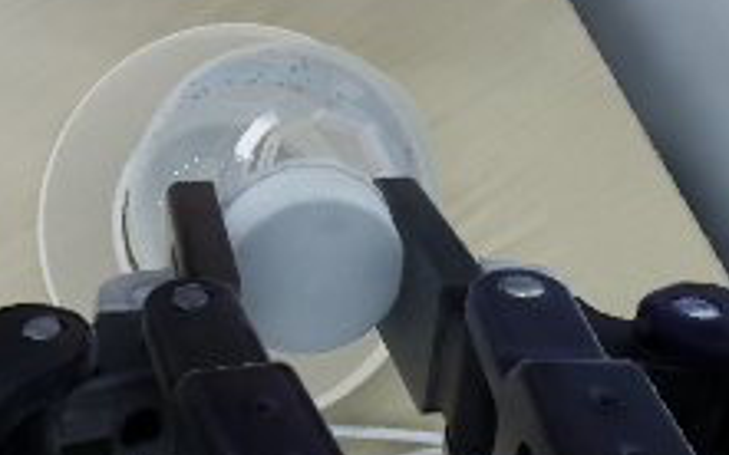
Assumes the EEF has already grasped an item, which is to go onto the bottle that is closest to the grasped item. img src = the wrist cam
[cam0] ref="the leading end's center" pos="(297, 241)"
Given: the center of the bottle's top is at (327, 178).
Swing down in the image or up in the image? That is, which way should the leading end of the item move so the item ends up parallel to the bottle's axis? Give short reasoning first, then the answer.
Leading end at (297, 241)
10 mm back along its center line: (310, 273)
If it were straight, that would be at (309, 240)
The difference has a component of 32.5 px down in the image
At about 6.82 px/mm, that's 32.5 / 6.82 = 4.8 mm
Its tail end leans asin(4.8 / 10) = 29° that way, so its leading end points up in the image
Answer: down

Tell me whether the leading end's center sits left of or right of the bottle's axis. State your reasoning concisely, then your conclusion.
Leading end at (297, 241), bottle at (327, 178)
Gap along the axis ≈ 12.9 mm
Pushed straight on, it lands at (284, 242)
Its miss has a component of 41.9 px left
Scale that way ≈ 5.98 px/mm
Offset = 41.9 / 5.98 = 7.0 mm
Answer: left

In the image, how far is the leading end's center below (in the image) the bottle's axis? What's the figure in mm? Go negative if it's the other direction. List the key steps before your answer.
Leading end at (297, 241), bottle at (327, 178)
Gap along the axis ≈ 12.9 mm
Pushed straight on, it lands at (284, 242)
Its miss has a component of 64.2 px down in the image
Scale that way ≈ 5.98 px/mm
Offset = 64.2 / 5.98 = 10.7 mm
Answer: 10.7
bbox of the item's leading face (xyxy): [205, 156, 390, 319]
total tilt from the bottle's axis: 28°
